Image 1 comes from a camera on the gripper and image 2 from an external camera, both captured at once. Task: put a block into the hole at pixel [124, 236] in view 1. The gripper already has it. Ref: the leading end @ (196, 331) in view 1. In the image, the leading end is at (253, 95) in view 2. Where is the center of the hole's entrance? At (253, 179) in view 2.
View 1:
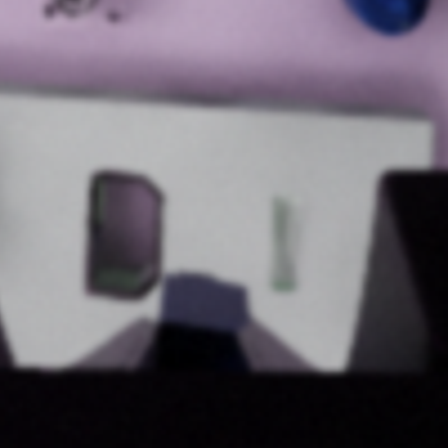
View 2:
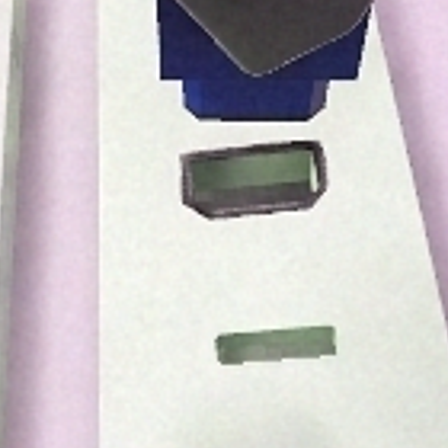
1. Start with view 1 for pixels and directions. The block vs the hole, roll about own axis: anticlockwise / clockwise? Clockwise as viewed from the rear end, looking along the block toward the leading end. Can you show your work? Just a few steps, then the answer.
Across its leading end, its midline runs from (170, 327) to (222, 335)
Matched to the hole, that would run from (170, 329) to (223, 333)
So it's rolled about 5° clockwise
Answer: clockwise

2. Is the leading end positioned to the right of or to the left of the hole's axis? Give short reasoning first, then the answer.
Leading end at (196, 331), hole at (124, 236)
Gap along the axis ≈ 33.9 mm
Pushed straight in, it lands at (199, 243)
Its miss has a component of 74.7 px to the right
Scale that way ≈ 5.49 px/mm
Offset = 74.7 / 5.49 = 13.6 mm
Answer: right
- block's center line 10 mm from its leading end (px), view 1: (196, 359)
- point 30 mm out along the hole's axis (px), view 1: (109, 310)
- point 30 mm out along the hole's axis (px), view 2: (247, 37)
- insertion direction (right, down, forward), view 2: [0.13, 0.51, 0.85]
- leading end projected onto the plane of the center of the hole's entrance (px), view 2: (259, 251)
